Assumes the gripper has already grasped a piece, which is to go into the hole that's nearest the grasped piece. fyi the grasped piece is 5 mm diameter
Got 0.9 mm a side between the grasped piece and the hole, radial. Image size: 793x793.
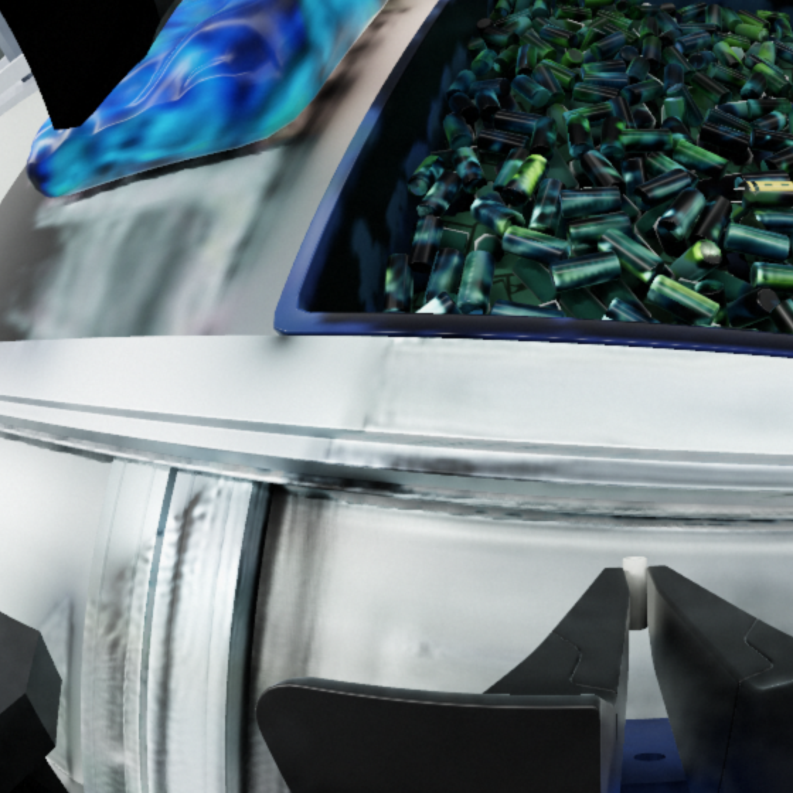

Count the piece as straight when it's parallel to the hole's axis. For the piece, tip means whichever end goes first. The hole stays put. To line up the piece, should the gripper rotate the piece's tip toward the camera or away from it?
Rotate the tip 16° toward the camera.
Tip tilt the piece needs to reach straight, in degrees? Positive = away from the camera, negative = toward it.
-16°
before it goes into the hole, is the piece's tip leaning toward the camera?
no
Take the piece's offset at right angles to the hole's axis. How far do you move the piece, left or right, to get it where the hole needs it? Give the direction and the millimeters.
2.7 mm right
